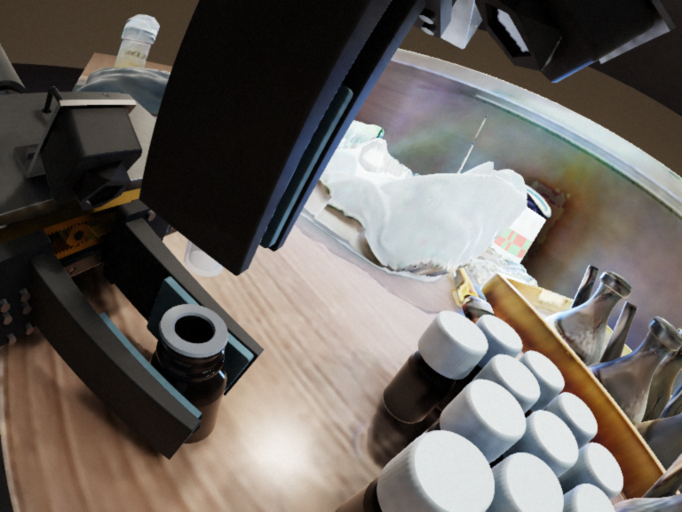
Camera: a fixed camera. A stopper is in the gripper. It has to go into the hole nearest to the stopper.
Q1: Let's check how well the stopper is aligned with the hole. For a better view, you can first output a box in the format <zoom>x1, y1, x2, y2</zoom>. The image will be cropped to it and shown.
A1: <zoom>130, 220, 280, 370</zoom>
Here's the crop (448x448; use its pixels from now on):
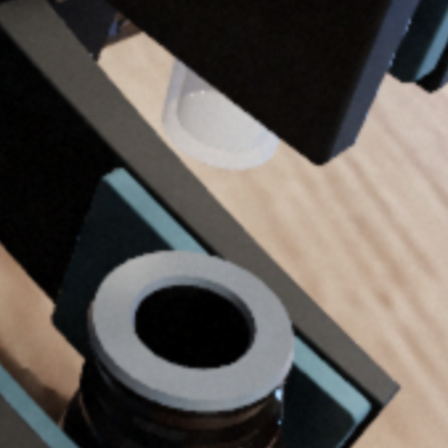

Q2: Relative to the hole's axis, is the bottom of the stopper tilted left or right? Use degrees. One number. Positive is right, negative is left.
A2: -3.7

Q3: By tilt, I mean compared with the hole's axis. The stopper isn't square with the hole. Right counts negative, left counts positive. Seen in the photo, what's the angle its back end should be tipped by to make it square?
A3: 3.7°

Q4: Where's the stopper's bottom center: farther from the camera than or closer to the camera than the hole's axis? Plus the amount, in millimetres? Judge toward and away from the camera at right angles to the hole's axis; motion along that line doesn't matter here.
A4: Farther, 4 mm

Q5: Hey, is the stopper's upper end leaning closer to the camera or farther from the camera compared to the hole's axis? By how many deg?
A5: Closer, 1.8°

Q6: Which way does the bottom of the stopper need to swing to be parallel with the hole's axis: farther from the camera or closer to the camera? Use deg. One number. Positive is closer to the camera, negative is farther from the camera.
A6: 1.8
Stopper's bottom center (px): [219, 130]
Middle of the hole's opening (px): [193, 320]
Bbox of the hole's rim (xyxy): [133, 278, 252, 366]
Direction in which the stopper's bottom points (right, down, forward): [-0.46, 0.79, 0.41]
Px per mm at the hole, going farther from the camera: 7.9
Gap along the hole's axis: 18 mm
